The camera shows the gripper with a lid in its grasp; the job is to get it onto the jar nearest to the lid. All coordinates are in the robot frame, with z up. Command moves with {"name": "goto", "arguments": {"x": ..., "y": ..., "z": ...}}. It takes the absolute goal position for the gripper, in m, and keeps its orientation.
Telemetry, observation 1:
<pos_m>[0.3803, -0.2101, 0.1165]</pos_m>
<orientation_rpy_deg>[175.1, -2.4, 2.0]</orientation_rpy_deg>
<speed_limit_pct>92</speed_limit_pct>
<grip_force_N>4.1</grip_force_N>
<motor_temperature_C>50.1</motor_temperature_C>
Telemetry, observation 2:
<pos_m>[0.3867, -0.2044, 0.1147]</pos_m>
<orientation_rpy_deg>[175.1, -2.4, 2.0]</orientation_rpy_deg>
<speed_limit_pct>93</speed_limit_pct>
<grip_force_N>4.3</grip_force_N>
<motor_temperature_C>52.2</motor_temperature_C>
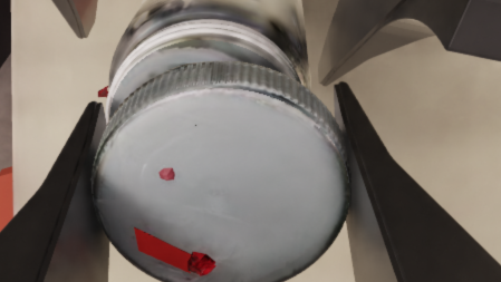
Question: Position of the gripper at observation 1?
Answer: [0.3803, -0.2101, 0.1165]
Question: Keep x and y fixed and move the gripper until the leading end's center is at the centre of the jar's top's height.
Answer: {"name": "goto", "arguments": {"x": 0.3867, "y": -0.2044, "z": 0.1005}}
